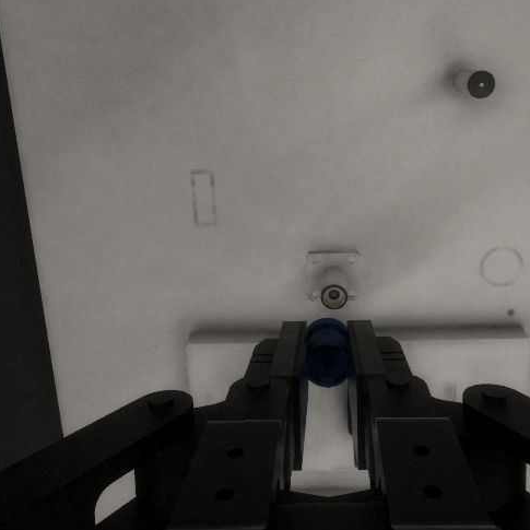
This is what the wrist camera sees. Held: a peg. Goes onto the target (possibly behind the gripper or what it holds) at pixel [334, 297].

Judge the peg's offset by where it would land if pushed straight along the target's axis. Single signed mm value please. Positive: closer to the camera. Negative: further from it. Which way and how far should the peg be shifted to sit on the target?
9.8

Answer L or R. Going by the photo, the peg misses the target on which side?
L

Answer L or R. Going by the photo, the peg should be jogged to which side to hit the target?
R
